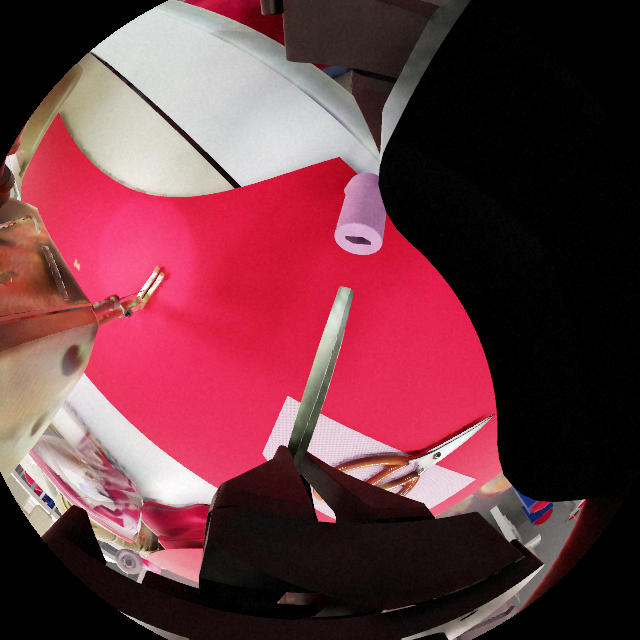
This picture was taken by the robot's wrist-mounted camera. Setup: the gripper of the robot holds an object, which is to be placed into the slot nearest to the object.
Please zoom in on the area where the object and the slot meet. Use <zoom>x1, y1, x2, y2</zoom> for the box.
<zoom>300, 200, 450, 350</zoom>
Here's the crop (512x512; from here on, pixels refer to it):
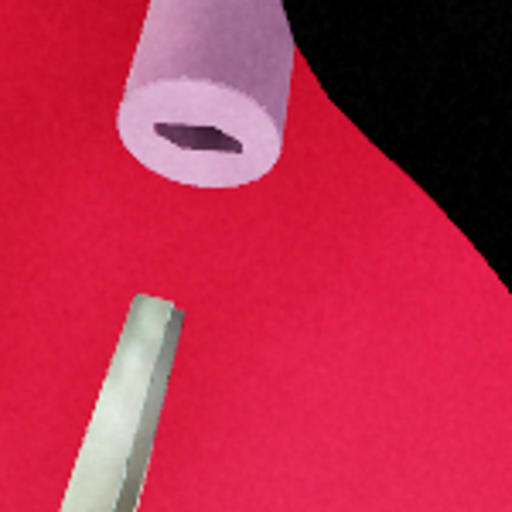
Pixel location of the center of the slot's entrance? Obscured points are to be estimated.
[198, 137]
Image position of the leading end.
[161, 300]
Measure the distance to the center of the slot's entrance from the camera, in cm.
11.7 cm
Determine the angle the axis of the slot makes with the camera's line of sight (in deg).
51
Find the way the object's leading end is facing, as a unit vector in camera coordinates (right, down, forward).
[0.29, -0.95, 0.07]
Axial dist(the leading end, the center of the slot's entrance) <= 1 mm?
No
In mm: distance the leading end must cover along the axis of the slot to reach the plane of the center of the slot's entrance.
23.7 mm
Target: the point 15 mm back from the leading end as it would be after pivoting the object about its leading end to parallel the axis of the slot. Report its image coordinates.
[137, 406]
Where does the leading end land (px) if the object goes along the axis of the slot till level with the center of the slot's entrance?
[192, 159]
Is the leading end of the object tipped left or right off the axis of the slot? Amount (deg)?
4° right
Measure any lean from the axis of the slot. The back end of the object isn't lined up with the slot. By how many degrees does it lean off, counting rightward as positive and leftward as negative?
-4°
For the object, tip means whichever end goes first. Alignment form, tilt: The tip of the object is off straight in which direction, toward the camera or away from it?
The tip is off straight by 15° toward the camera.
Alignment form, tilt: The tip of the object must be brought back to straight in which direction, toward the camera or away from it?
The tip must be brought back 15° away from the camera.
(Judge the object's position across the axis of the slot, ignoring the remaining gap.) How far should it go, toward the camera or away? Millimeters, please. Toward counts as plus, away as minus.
+5.0 mm
